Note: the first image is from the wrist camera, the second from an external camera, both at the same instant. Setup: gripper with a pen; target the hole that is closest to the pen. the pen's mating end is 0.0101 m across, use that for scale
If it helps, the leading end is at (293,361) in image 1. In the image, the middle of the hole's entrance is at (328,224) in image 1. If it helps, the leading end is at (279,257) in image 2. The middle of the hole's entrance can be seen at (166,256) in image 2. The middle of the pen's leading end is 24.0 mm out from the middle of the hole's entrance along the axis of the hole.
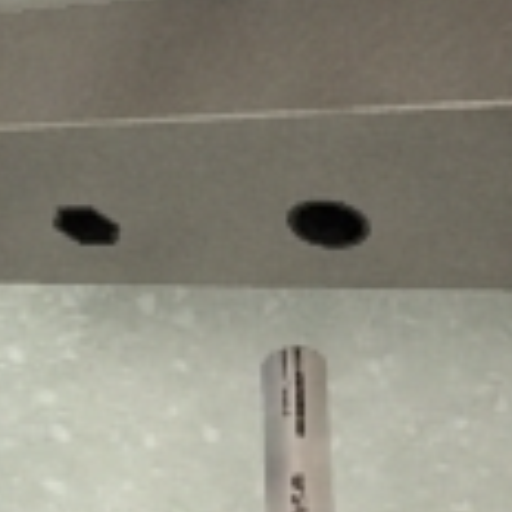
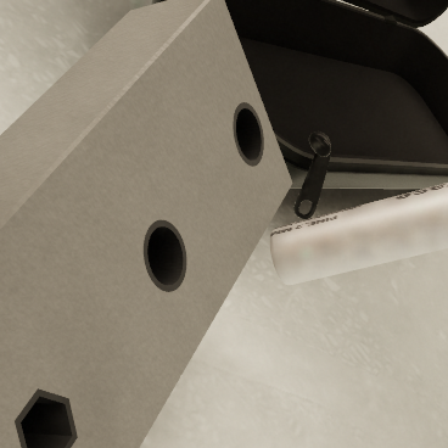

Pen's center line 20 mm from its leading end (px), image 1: (298,475)
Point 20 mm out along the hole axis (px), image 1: (302,334)
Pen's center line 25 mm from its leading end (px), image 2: (419,222)
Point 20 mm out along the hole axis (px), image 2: (257,248)
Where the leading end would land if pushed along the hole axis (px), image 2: (167,266)
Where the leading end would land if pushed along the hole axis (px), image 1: (324,230)
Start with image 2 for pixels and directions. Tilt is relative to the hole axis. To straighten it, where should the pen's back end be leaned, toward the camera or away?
It should be leaned toward the camera.
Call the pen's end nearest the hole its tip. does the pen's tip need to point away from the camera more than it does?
yes
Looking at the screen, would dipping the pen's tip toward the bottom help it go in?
No
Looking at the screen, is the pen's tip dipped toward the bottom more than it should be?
Yes
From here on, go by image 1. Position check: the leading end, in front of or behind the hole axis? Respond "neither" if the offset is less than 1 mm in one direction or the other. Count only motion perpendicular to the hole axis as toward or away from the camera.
Behind
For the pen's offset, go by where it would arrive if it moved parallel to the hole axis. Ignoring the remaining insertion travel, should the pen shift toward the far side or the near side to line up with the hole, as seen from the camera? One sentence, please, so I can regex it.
It should shift toward the near side.
